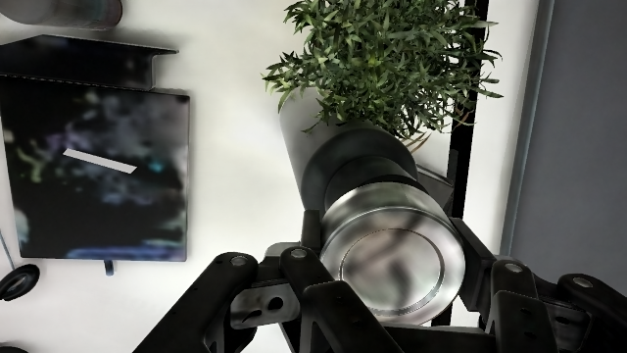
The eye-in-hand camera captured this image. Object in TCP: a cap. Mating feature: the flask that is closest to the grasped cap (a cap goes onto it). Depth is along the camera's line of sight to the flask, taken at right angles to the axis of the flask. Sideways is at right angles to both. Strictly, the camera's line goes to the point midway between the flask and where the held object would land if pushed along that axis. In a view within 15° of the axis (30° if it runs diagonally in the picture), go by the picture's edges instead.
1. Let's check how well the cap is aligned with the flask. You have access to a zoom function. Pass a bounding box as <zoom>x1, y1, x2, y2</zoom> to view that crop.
<zoom>250, 110, 490, 350</zoom>
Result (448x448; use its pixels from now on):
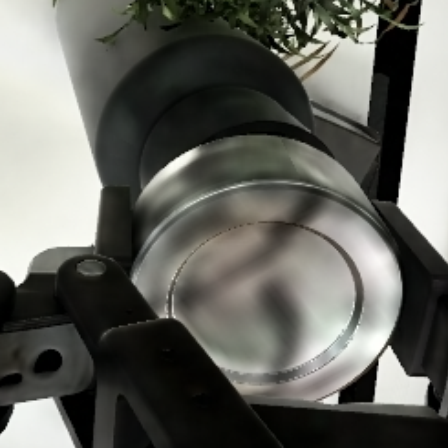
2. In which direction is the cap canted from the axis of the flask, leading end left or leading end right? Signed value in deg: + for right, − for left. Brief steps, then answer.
Leading end at (247, 247)
20 mm back along its center line: (262, 299)
If it were straight, that would be at (278, 296)
The difference has a component of 15.2 px left
At about 4.89 px/mm, that's 15.2 / 4.89 = 3.1 mm
Its back end leans asin(3.1 / 20) = 9° that way, so its leading end points right
Final answer: 9
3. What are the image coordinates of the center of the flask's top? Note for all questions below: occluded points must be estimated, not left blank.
(254, 210)
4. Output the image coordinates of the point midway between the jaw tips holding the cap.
(240, 220)
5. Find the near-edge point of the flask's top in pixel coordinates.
(205, 138)
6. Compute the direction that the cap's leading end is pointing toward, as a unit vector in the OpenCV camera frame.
[0.02, -0.37, 0.93]
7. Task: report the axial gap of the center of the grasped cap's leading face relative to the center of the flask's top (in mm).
17.4
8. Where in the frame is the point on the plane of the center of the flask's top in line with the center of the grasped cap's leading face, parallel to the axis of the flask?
(225, 213)
